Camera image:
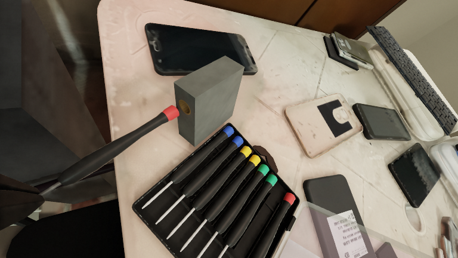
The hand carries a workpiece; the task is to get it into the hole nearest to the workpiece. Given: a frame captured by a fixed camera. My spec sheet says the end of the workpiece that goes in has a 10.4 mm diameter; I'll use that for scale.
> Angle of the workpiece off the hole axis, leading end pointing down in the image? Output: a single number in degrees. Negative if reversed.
0
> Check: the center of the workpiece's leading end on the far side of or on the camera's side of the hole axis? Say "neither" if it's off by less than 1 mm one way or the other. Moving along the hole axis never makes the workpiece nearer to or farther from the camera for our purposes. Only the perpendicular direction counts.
far side
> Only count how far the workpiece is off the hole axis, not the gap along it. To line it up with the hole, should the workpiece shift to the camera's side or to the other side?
the camera's side
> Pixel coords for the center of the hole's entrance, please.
(184, 107)
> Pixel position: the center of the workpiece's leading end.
(175, 110)
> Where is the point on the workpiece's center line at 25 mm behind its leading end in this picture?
(149, 126)
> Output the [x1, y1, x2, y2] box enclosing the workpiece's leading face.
[171, 104, 180, 115]
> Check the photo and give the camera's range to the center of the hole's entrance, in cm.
14.6 cm
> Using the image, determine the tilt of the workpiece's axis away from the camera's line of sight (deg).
66
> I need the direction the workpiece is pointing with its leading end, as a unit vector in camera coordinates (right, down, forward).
[0.62, -0.55, 0.56]
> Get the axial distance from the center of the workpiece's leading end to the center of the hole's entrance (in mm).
3
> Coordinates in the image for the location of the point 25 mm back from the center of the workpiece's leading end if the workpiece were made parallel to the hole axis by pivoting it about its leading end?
(149, 126)
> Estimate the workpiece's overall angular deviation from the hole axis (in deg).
0
